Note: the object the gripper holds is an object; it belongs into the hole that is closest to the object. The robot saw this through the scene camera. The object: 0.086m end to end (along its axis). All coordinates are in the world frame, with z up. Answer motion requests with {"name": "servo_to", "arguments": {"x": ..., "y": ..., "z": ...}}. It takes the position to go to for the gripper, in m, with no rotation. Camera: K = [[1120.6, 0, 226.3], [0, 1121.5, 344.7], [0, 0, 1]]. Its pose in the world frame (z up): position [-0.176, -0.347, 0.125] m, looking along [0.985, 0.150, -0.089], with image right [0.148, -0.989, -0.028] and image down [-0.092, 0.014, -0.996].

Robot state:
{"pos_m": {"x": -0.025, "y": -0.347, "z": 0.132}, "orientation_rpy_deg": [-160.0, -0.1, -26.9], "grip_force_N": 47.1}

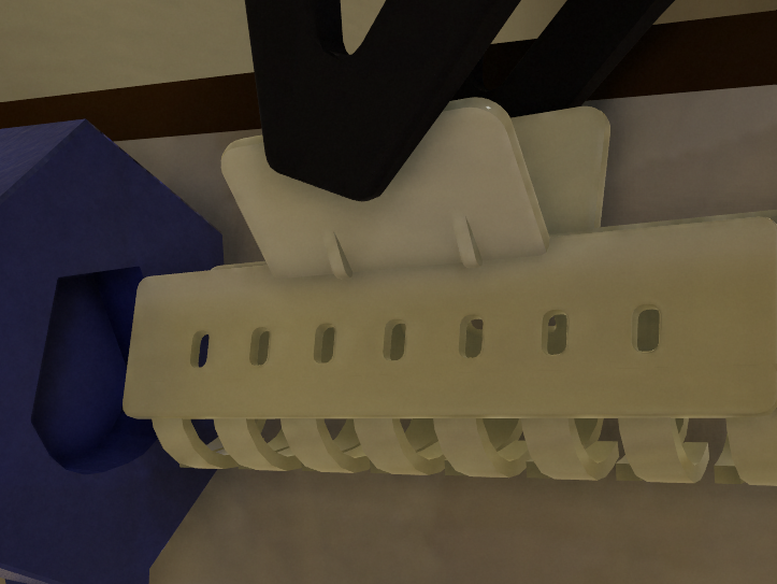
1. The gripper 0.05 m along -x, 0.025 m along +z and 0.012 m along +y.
{"name": "servo_to", "arguments": {"x": -0.075, "y": -0.335, "z": 0.157}}

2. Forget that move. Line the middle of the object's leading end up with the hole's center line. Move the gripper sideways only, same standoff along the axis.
{"name": "servo_to", "arguments": {"x": -0.029, "y": -0.345, "z": 0.131}}
